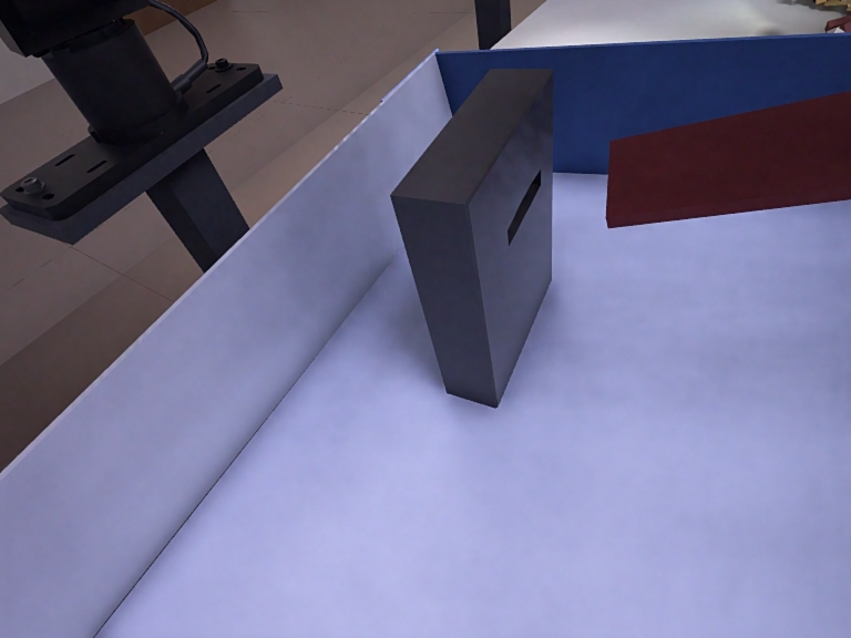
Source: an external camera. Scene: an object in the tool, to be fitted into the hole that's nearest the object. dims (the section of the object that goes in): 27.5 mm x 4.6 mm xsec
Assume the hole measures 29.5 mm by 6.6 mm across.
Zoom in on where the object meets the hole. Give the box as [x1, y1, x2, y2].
[321, 0, 851, 530]
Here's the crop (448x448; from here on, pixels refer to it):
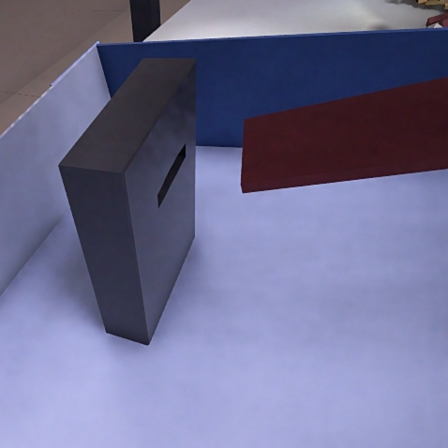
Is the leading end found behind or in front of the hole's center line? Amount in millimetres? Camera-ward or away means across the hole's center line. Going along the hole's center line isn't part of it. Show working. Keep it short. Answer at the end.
Leading end at (243, 154), hole at (172, 173)
Gap along the axis ≈ 21.7 mm
Pushed straight in, it lands at (172, 147)
Its miss has a component of 3.9 px toward the viewer
Scale that way ≈ 0.85 px/mm
Offset = 3.9 / 0.85 = 4.6 mm
Answer: 4.6 mm in front
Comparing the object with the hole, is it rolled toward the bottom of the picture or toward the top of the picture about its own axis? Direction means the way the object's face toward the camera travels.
down
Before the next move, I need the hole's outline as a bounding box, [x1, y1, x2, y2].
[157, 142, 185, 208]
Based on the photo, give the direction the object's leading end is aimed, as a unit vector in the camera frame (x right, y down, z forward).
[-0.88, 0.04, 0.48]
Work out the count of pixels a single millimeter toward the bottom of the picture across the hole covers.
3.1
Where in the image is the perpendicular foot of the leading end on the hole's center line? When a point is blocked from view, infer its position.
(239, 181)
